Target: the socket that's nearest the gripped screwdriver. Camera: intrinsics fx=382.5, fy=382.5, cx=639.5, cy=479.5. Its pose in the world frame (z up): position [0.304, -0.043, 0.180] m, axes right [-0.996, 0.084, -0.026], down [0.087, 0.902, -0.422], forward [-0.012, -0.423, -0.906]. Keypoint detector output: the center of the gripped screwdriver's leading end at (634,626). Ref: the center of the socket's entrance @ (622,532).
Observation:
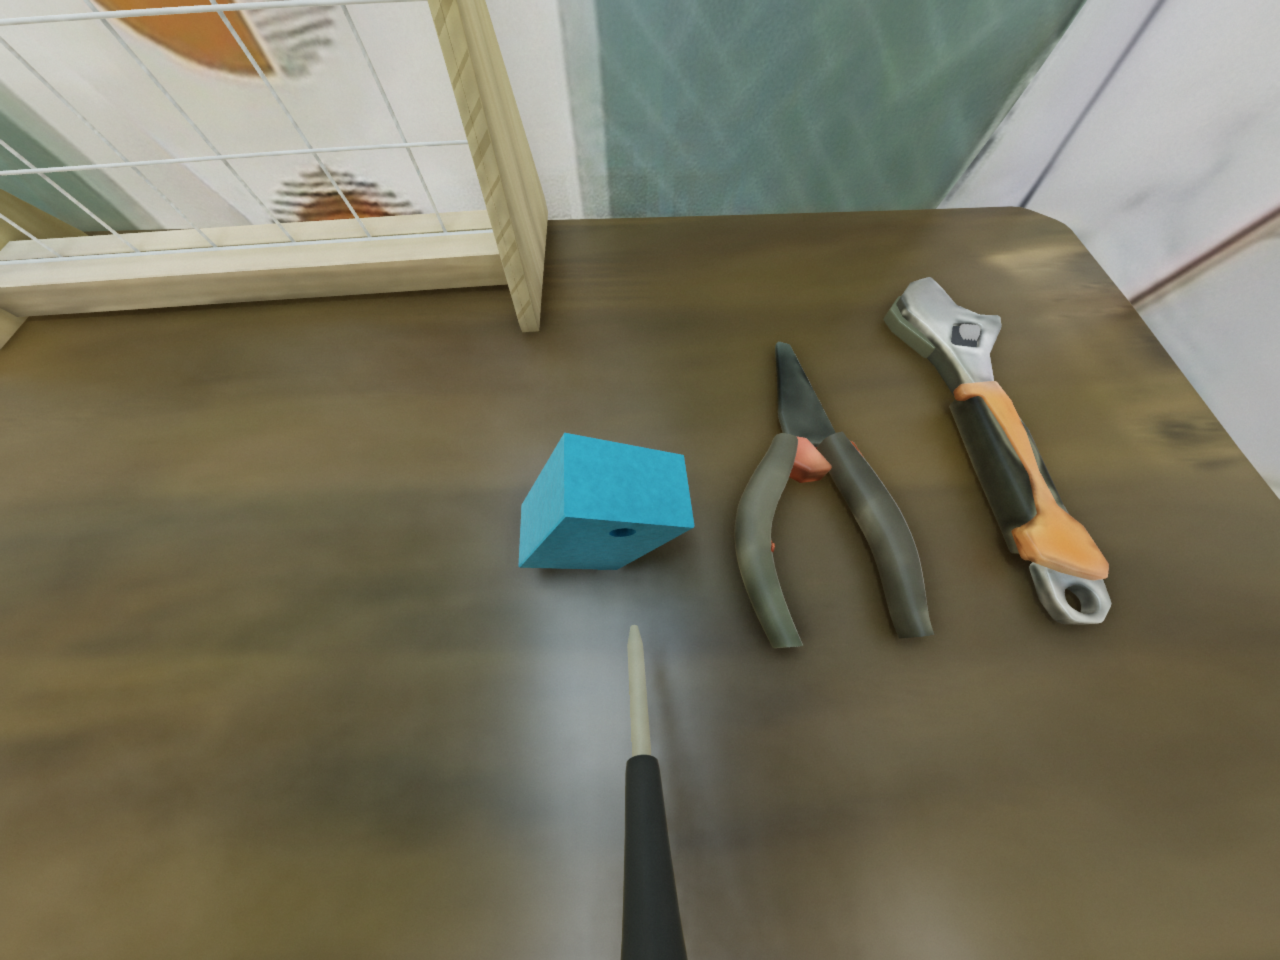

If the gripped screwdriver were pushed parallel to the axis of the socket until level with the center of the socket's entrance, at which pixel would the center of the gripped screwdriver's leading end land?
(627,535)
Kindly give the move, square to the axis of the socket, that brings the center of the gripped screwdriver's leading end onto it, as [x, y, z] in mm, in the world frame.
[1.5, 0.0, 3.9]
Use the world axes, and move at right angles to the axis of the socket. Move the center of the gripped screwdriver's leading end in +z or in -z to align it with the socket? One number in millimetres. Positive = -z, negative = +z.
-4
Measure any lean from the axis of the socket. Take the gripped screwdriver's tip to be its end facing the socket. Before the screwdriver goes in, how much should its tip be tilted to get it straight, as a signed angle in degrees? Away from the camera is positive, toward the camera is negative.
-26°
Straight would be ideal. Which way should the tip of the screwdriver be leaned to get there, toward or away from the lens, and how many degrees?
Toward the lens, 26°
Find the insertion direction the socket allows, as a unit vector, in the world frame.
[0.00, -1.00, 0.00]
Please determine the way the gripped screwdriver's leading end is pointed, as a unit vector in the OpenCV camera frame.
[-0.07, -0.63, 0.77]
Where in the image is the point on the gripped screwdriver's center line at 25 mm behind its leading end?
(639,715)
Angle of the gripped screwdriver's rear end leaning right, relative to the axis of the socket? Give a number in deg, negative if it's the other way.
-1
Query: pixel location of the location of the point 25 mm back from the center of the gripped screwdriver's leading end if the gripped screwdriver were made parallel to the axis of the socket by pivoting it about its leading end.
(640,720)
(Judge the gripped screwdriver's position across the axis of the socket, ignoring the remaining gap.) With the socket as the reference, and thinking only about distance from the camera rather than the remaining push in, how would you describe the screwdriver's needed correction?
Closer to the camera
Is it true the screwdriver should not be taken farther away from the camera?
Yes
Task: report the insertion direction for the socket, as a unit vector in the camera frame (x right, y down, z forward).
[-0.08, -0.90, 0.42]
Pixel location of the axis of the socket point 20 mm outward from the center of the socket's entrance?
(626,594)
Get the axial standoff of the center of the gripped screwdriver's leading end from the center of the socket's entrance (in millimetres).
29
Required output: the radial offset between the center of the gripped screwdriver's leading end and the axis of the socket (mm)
4
